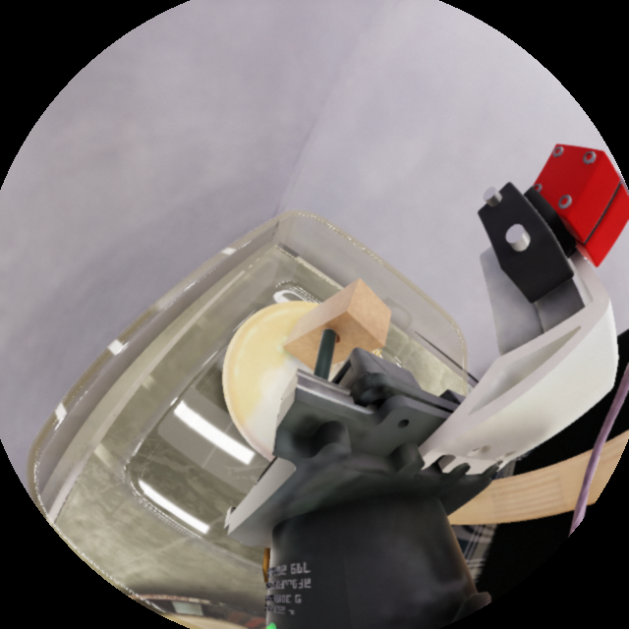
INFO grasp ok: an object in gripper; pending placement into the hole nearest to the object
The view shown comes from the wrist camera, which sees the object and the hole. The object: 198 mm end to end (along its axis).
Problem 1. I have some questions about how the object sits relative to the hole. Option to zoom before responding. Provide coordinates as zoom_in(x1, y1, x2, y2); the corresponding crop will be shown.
zoom_in(290, 280, 390, 380)
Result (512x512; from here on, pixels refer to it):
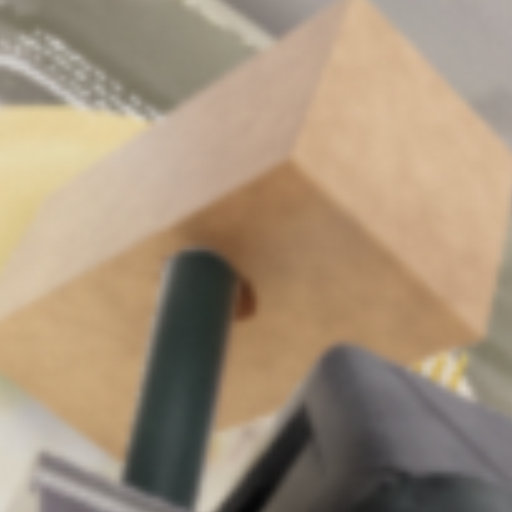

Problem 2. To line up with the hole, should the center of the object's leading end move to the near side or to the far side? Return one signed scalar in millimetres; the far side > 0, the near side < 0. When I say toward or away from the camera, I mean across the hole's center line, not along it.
+9.8
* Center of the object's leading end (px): x=205, y=260
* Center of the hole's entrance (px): x=206, y=288
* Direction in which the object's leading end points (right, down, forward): [0.19, -0.69, 0.70]
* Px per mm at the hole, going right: 5.7
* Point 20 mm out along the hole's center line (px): x=168, y=377
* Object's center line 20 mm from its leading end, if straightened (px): x=165, y=352
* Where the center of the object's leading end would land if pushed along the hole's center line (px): x=209, y=251
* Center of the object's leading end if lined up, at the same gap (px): x=202, y=298
